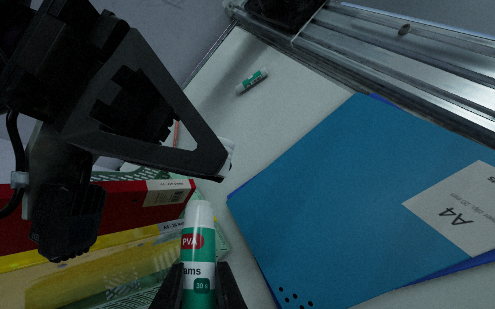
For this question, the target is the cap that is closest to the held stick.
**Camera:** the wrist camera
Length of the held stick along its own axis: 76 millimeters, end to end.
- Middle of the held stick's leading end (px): (199, 203)
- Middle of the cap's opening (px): (210, 173)
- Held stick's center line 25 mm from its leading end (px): (198, 246)
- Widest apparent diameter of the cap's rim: 30 px
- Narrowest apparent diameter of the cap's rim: 3 px
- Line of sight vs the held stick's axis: 72°
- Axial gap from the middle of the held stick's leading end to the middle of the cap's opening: 19.0 mm
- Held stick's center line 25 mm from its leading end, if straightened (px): (189, 243)
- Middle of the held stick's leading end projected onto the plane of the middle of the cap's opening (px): (206, 173)
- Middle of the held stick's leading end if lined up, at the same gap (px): (202, 205)
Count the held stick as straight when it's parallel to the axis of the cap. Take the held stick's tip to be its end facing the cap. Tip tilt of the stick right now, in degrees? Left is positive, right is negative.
+12°
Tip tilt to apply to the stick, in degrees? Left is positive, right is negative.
-12°
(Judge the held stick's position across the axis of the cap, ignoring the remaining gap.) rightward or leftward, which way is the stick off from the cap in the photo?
leftward
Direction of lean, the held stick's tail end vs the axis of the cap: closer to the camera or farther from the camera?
Closer
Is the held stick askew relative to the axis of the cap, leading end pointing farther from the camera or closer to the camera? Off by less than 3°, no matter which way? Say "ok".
Farther
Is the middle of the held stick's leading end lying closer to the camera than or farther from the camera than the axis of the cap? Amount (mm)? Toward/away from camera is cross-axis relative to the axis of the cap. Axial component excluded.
Hard to tell from this view: somewhere between 7.0 mm closer and 22.0 mm farther. A closer look or another angle would help.
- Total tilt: 27°
